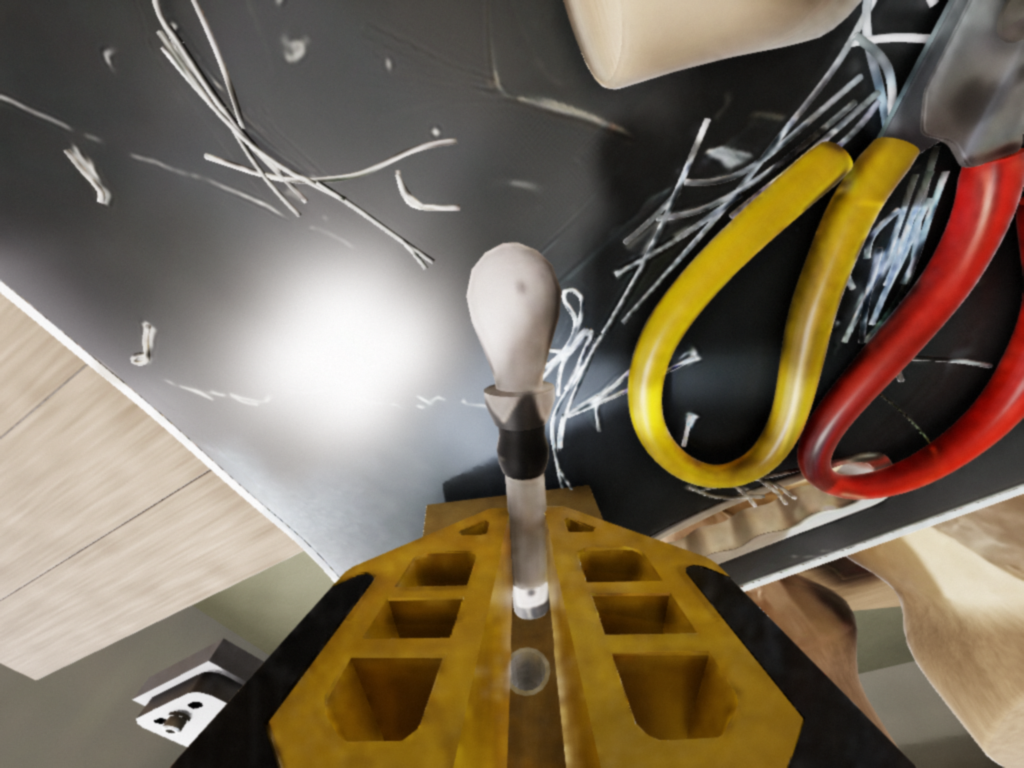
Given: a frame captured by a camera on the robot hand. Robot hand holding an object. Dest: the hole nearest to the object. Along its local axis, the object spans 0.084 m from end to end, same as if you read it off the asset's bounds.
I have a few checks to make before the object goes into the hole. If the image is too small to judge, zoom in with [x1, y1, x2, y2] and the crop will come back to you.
[390, 490, 660, 760]
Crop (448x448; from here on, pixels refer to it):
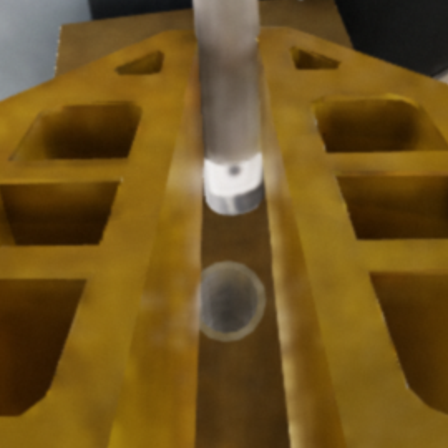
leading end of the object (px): [235, 203]
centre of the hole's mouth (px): [226, 299]
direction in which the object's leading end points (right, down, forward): [0.05, 0.96, 0.28]
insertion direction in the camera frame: [0.06, 0.88, 0.46]
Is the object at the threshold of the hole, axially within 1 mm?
no
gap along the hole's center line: 19 mm
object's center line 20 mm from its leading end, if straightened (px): [229, 109]
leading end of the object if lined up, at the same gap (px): [220, 224]
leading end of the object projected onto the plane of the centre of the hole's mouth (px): [240, 278]
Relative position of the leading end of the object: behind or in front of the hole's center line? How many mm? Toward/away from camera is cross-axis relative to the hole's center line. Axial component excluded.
3 mm behind
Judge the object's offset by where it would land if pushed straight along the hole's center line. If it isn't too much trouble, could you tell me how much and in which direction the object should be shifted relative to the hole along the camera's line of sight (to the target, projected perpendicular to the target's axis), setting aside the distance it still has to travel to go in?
3 mm toward the camera
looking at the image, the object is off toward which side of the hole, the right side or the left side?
the right side
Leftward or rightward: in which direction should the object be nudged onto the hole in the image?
Leftward
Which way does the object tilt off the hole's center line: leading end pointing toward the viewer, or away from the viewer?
toward
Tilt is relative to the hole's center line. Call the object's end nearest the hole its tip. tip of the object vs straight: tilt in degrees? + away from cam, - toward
-11°
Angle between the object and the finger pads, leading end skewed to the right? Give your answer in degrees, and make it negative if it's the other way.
0
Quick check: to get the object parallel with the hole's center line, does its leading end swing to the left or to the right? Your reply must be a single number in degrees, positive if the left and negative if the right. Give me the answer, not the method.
-1
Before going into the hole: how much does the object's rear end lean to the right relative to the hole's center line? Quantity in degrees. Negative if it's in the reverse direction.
1
